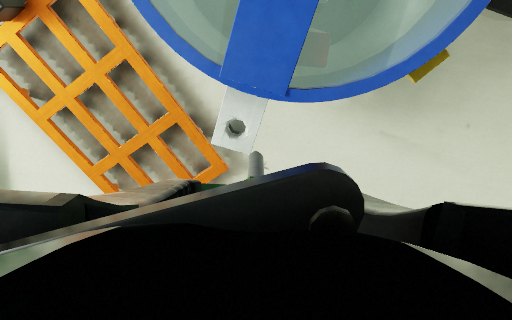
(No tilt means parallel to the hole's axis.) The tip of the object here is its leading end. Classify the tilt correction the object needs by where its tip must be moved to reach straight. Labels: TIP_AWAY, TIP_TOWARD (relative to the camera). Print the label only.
TIP_AWAY

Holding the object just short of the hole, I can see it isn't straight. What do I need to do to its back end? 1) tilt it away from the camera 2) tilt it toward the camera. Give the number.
2

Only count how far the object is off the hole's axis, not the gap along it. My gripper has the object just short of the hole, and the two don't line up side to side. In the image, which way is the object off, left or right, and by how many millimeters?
Right, 8.4 mm

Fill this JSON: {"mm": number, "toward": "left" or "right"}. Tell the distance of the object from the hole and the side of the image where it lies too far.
{"mm": 8.4, "toward": "right"}

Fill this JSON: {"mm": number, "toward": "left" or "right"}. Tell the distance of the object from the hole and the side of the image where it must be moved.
{"mm": 8.4, "toward": "left"}

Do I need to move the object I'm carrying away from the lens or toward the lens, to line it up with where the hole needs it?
I need to move it toward the lens.

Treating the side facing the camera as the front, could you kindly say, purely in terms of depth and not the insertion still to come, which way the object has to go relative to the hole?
Toward the front
